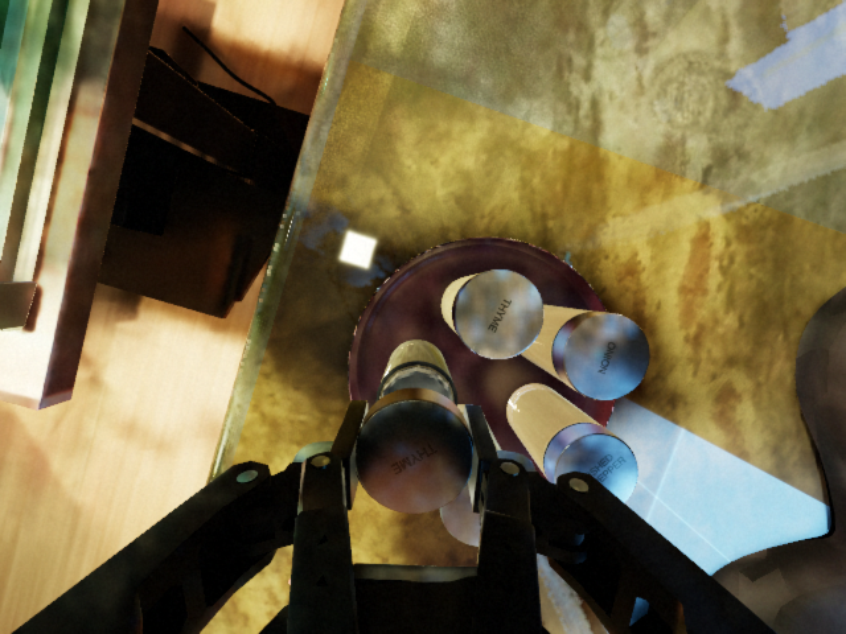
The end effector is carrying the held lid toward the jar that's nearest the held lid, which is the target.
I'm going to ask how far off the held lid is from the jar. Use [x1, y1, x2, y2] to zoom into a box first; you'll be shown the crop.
[300, 340, 520, 560]
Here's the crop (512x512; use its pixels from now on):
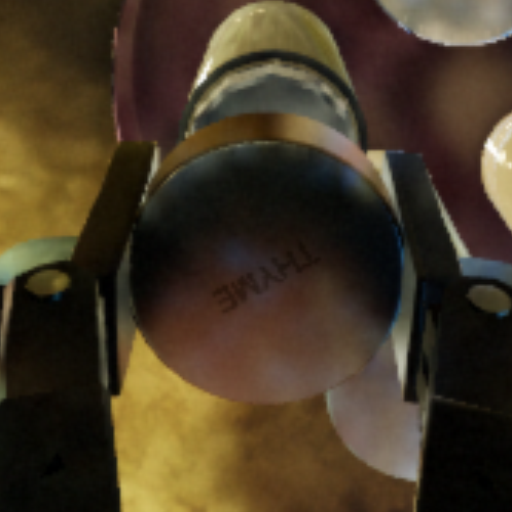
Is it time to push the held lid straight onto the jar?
Not yet. Shift the held lid 1 mm to the right. Then push it straight on.
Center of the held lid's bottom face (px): [267, 236]
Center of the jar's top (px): [272, 161]
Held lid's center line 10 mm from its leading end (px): [265, 265]
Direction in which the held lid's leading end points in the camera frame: [0.00, -0.10, 0.99]
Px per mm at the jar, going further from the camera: 4.6
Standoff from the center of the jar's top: 36 mm
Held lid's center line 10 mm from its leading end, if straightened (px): [266, 264]
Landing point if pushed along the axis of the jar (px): [268, 160]
